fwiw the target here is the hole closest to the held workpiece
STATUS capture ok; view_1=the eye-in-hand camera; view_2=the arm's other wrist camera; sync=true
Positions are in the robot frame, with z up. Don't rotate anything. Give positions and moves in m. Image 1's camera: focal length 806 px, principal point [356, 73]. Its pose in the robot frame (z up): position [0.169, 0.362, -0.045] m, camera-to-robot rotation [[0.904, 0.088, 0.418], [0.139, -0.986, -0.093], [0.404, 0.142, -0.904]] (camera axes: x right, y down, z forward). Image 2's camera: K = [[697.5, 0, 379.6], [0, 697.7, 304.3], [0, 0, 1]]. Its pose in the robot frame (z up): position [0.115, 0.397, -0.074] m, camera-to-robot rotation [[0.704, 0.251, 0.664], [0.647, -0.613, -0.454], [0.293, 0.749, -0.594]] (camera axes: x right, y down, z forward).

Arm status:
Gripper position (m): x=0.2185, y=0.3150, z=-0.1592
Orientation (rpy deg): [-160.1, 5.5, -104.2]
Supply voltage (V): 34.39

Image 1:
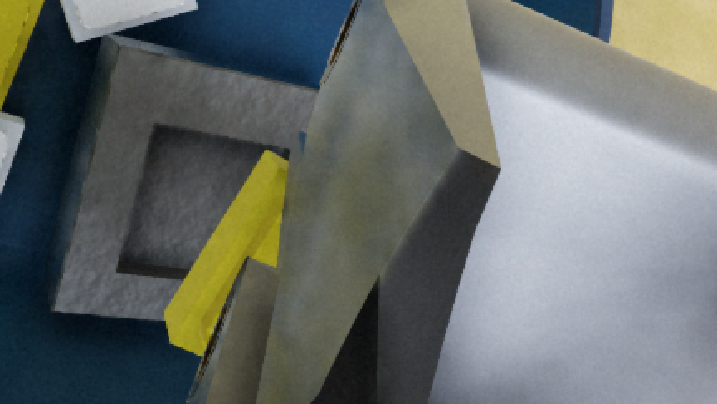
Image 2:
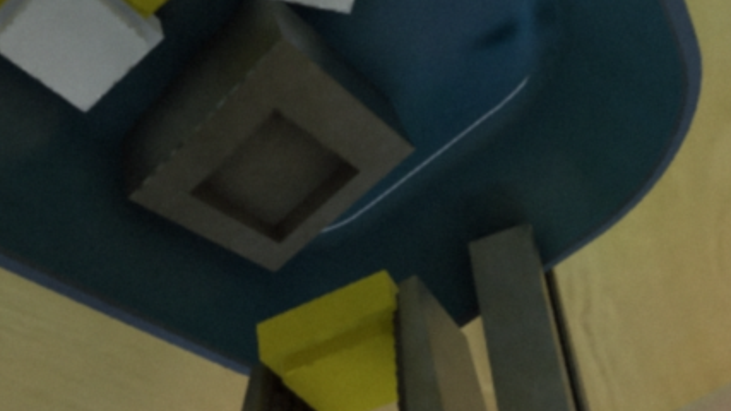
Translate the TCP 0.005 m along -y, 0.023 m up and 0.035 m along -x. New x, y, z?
x=0.1835, y=0.3100, z=-0.1362
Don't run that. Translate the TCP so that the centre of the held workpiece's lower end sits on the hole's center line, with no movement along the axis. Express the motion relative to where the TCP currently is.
x=0.0026, y=-0.0095, z=0.0000
